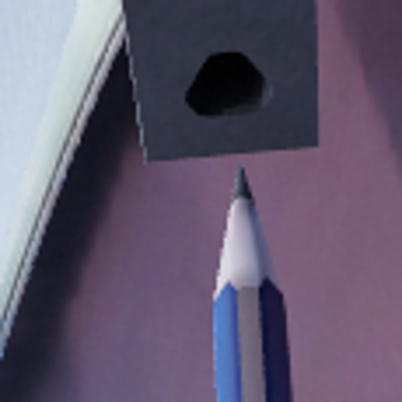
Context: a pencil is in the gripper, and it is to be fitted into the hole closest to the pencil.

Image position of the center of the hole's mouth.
x=228, y=88

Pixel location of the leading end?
x=240, y=165

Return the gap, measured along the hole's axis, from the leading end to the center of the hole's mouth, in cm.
0.7 cm

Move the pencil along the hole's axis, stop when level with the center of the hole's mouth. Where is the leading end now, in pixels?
x=238, y=115

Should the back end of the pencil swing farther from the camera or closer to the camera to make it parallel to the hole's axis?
farther

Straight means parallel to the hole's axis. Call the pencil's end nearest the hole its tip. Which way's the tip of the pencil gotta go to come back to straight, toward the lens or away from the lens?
Toward

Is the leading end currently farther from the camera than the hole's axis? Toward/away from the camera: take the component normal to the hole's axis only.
yes

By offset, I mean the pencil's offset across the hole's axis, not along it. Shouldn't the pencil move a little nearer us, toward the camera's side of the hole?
Yes
